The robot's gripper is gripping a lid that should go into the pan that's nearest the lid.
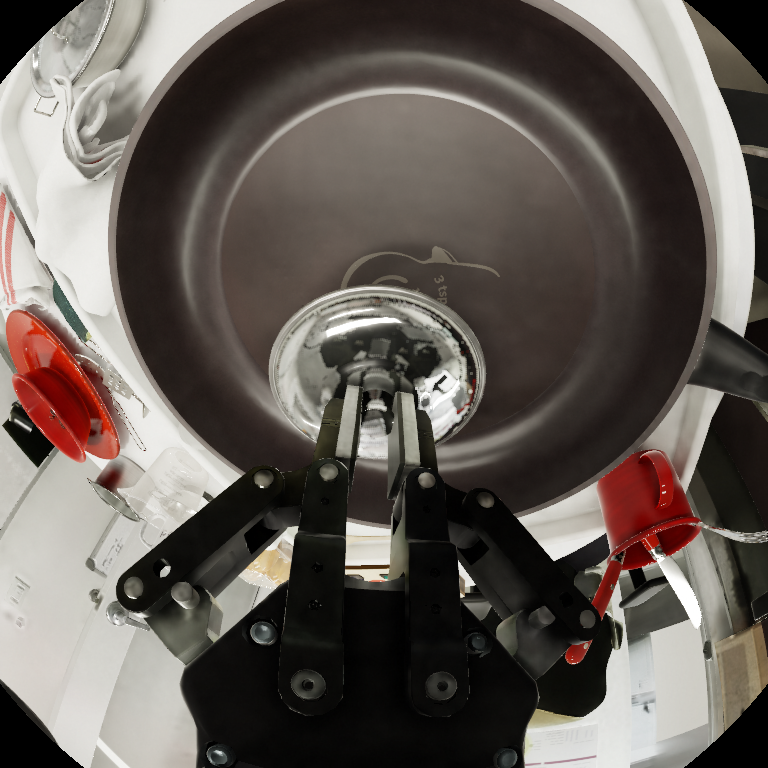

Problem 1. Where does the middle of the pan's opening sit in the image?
[387, 352]
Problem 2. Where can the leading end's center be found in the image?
[376, 386]
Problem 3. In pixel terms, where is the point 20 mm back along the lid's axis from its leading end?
[374, 419]
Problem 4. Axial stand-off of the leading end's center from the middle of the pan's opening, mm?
6.8 mm
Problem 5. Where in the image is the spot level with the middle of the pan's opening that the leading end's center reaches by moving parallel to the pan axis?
[379, 377]
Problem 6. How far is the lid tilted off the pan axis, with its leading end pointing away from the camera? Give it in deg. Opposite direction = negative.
1.9
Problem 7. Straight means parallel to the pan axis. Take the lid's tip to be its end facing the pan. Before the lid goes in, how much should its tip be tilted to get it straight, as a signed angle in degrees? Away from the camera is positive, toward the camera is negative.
-1.9°
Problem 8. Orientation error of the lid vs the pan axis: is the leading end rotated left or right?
left
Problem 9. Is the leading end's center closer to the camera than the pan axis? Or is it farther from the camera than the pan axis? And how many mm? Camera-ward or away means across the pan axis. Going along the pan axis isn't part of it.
farther, 14.0 mm
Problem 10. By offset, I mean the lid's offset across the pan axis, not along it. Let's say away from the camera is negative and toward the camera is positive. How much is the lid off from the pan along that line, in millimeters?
-14.0 mm
